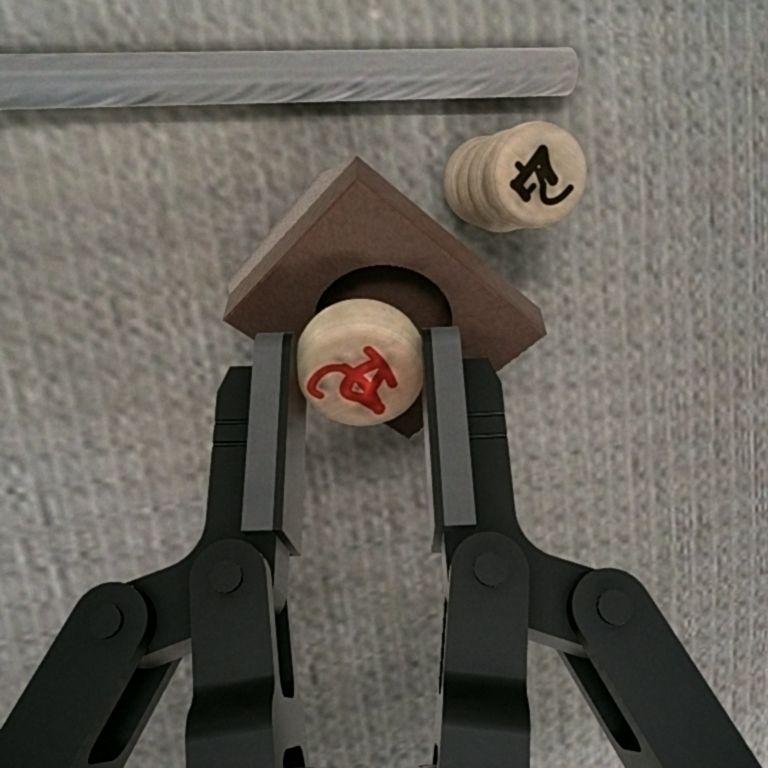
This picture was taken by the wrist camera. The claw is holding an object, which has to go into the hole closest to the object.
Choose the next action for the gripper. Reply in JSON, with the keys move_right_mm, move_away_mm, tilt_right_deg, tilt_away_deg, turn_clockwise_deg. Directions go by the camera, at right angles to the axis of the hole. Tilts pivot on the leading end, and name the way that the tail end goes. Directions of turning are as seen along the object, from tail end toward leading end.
{"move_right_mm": 4.4, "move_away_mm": 5.8, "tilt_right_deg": 0, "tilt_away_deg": 5, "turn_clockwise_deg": 0}
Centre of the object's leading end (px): [361, 347]
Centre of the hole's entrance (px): [383, 324]
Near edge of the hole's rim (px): [384, 265]
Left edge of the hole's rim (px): [313, 322]
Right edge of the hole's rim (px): [452, 325]
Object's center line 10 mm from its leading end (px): [360, 377]
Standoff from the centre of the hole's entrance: 15 mm
